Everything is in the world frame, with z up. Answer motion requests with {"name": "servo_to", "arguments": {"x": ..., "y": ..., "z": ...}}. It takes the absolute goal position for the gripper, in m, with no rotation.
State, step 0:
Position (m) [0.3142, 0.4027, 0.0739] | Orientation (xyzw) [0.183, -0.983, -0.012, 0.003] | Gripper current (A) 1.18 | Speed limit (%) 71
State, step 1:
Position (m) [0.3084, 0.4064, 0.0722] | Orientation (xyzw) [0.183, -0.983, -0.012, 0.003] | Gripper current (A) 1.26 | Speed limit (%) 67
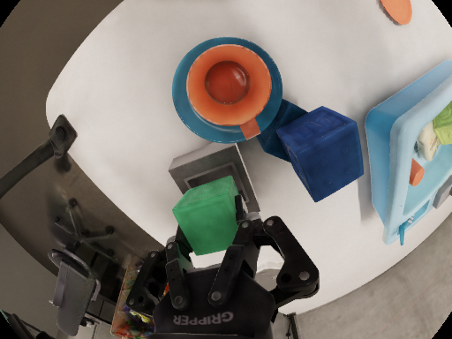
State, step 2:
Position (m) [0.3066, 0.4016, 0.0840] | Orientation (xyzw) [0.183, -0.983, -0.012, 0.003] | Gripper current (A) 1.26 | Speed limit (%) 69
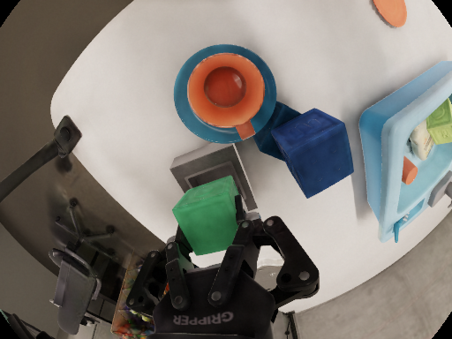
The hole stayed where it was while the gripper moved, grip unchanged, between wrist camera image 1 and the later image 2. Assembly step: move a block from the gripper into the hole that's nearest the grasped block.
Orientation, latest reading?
[0.183, -0.983, -0.012, 0.003]
